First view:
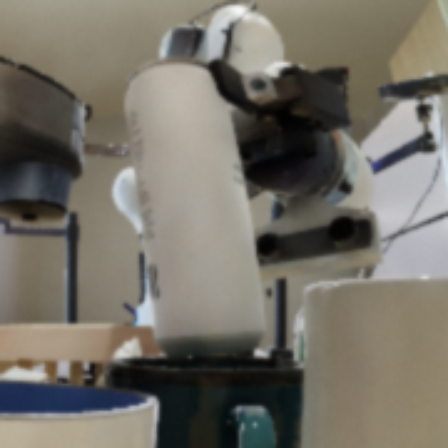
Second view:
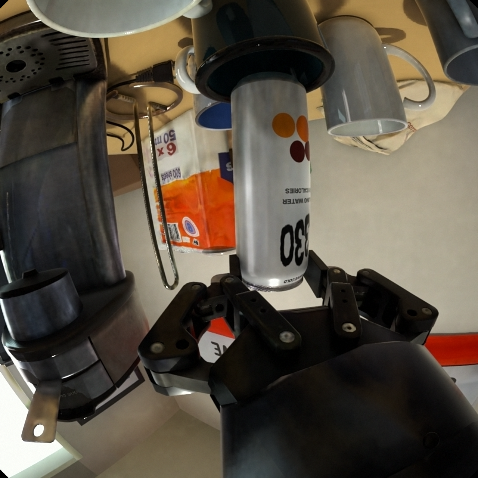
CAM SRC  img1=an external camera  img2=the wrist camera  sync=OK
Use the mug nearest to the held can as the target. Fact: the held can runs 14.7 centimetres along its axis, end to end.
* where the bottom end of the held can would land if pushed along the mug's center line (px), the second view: [266, 79]
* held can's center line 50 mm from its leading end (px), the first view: [202, 251]
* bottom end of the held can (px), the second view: [267, 84]

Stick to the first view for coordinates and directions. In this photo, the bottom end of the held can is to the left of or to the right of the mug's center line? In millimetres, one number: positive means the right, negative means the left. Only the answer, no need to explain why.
0.7

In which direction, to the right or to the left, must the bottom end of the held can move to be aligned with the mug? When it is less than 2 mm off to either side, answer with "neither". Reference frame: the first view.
neither
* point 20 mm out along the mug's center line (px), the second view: [270, 103]
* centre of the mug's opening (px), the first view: [210, 362]
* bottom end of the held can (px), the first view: [211, 353]
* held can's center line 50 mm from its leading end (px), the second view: [272, 148]
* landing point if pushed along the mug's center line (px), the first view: [211, 362]
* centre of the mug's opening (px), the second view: [265, 79]
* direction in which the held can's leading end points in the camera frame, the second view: [-0.05, -0.97, -0.23]

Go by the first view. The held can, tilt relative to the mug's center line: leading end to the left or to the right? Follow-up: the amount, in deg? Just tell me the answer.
right, 5°

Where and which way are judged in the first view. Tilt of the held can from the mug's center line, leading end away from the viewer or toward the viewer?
toward
